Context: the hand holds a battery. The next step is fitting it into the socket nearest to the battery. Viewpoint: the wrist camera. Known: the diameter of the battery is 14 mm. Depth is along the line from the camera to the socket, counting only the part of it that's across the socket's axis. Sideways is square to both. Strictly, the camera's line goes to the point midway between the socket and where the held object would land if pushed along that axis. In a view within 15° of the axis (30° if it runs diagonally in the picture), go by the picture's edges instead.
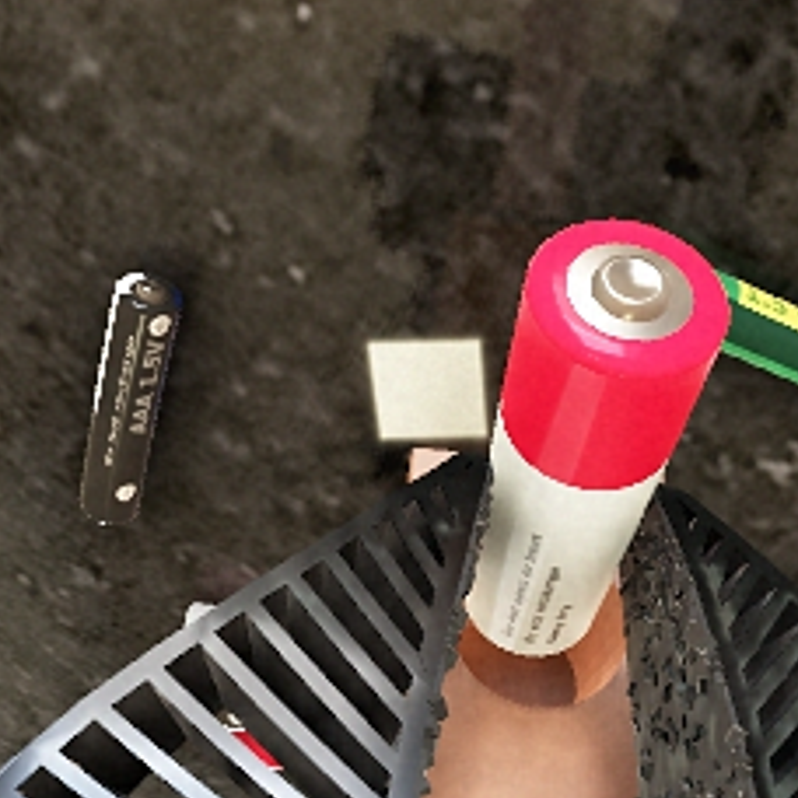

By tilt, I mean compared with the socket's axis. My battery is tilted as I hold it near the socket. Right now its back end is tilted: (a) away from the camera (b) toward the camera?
a

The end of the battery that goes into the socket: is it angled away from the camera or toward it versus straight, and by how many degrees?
Toward the camera, 5°

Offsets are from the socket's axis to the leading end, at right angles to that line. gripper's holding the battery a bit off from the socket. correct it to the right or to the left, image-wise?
to the right

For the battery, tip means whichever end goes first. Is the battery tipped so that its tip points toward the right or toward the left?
Its tip points toward the right.

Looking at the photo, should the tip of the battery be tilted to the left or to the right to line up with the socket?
To the left.
